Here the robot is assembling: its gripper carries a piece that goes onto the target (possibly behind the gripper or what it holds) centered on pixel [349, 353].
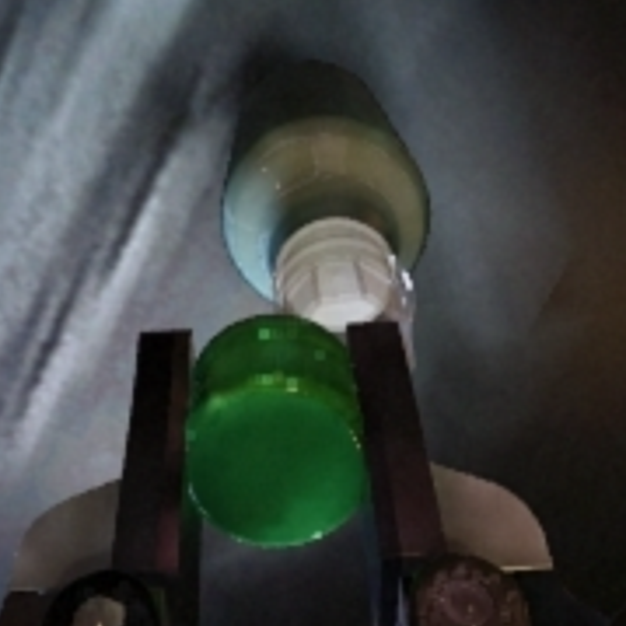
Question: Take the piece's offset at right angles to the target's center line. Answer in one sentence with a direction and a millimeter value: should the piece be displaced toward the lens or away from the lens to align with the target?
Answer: It should be displaced 2 mm toward the lens.

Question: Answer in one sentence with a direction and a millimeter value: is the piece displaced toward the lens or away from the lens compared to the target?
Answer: It is displaced 2 mm away from the lens.

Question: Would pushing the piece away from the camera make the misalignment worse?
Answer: Yes

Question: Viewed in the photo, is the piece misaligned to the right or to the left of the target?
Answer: Left

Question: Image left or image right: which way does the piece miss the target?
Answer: Image left
